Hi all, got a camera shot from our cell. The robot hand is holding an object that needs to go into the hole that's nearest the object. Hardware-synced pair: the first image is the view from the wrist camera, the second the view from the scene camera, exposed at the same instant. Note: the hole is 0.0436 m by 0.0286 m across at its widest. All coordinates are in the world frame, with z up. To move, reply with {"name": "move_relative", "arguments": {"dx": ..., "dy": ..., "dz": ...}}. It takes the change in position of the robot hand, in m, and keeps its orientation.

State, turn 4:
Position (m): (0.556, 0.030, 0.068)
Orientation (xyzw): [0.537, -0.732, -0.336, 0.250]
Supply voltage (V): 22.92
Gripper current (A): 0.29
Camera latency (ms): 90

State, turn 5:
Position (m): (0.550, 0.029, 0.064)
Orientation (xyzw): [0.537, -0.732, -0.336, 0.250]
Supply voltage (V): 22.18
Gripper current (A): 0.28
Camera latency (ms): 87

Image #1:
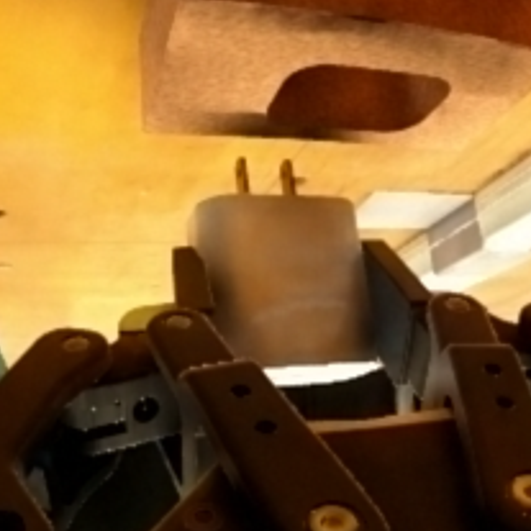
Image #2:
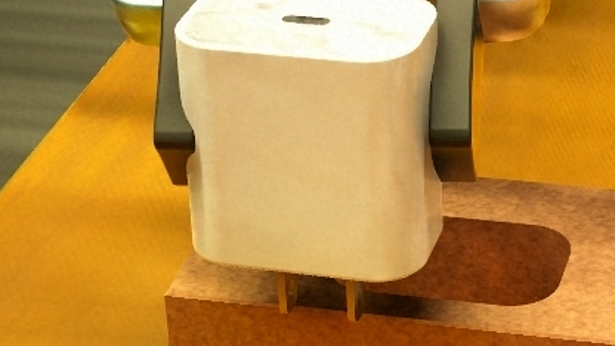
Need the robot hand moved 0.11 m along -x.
{"name": "move_relative", "arguments": {"dx": -0.110, "dy": 0.000, "dz": 0.000}}
